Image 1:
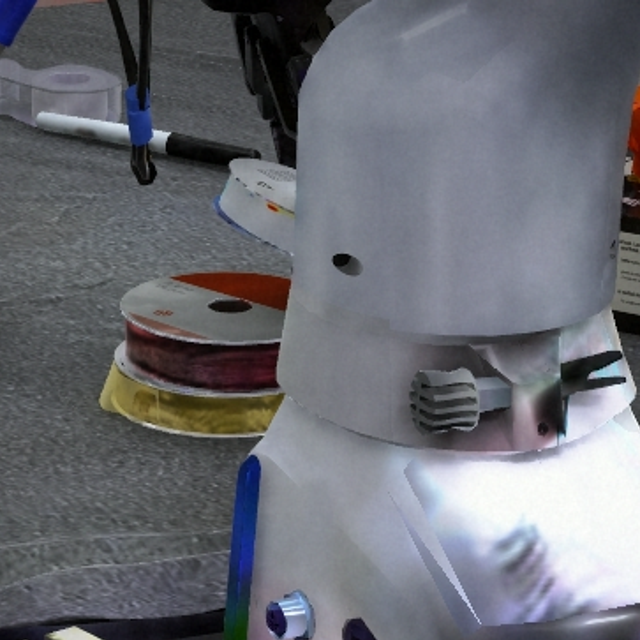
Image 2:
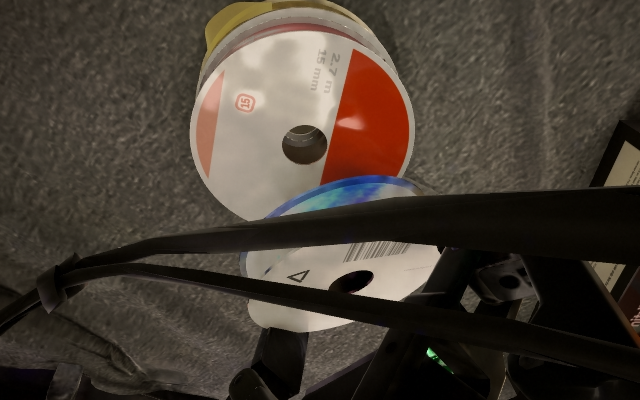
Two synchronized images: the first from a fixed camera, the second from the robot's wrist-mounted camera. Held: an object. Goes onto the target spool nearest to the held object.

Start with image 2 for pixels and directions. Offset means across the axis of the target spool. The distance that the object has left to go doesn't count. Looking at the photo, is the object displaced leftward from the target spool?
No
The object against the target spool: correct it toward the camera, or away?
toward the camera
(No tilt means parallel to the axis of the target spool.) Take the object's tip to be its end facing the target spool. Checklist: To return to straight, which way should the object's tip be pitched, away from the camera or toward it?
The tip should be pitched 19° away from the camera.
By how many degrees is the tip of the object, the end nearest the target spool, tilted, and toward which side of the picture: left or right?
10° to the left
